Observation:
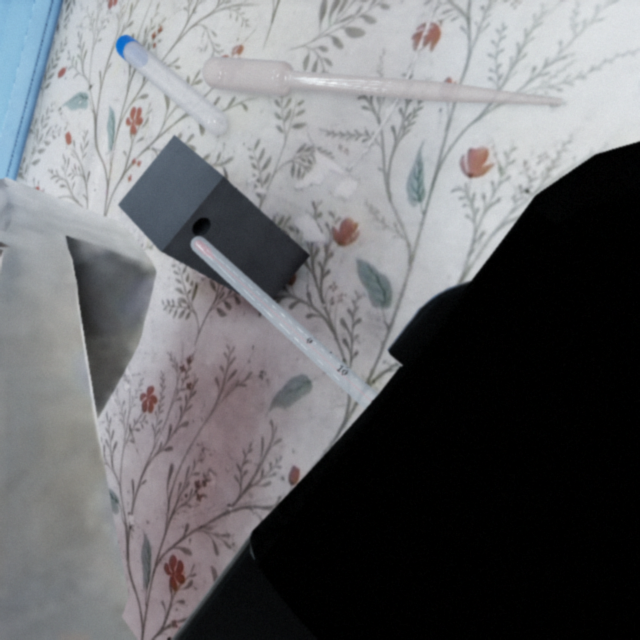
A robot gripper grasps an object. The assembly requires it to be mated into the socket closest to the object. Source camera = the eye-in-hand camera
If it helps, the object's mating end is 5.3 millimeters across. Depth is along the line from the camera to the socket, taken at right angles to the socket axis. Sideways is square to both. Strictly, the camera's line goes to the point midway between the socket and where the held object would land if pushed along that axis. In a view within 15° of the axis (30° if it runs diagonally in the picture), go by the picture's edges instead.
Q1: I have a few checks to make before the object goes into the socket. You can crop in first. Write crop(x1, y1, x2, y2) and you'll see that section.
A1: crop(130, 180, 250, 300)
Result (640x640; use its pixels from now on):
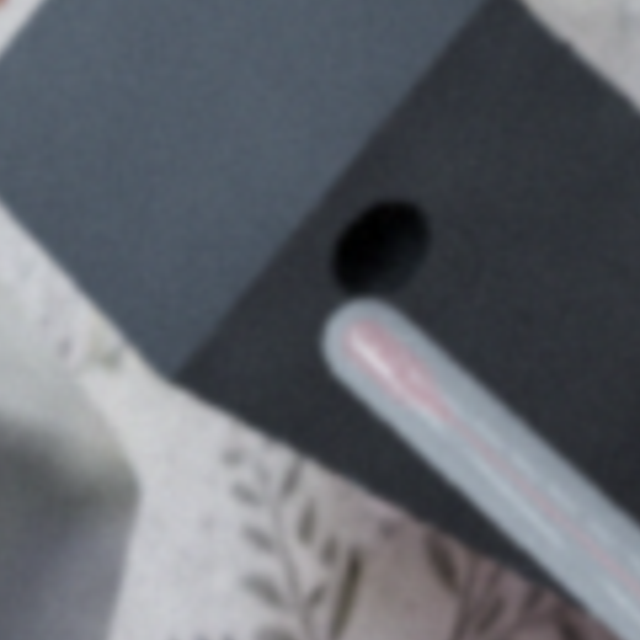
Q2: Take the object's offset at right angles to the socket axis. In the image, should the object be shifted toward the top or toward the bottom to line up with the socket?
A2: Toward the top
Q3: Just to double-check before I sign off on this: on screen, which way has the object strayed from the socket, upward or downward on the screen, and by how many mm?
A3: Downward, 4.7 mm
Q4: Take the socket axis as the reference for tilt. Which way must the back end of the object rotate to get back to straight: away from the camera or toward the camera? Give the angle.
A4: Toward the camera, 4°
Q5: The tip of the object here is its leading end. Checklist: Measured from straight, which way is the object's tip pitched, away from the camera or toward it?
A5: The tip is pitched 4° toward the camera.
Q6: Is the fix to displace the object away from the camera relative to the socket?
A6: Yes
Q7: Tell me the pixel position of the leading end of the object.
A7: [343, 321]
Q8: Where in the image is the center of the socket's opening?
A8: [381, 250]
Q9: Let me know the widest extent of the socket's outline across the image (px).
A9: 111 px
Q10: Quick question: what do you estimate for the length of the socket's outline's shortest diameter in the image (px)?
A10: 81 px
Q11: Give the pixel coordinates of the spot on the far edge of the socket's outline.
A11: [409, 278]
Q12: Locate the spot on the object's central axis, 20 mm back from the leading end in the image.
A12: [551, 510]
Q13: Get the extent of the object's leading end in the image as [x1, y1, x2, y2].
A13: [309, 287, 375, 354]
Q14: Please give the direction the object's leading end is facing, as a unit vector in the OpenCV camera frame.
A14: [-0.70, -0.60, 0.39]
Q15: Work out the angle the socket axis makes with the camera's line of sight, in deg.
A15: 46 degrees
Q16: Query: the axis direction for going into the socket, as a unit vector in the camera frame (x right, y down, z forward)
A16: [-0.65, -0.61, 0.45]
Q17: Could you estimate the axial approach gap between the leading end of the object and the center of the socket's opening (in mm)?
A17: 3.4 mm
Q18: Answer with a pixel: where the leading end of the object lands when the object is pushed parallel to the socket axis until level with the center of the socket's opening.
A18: [312, 291]
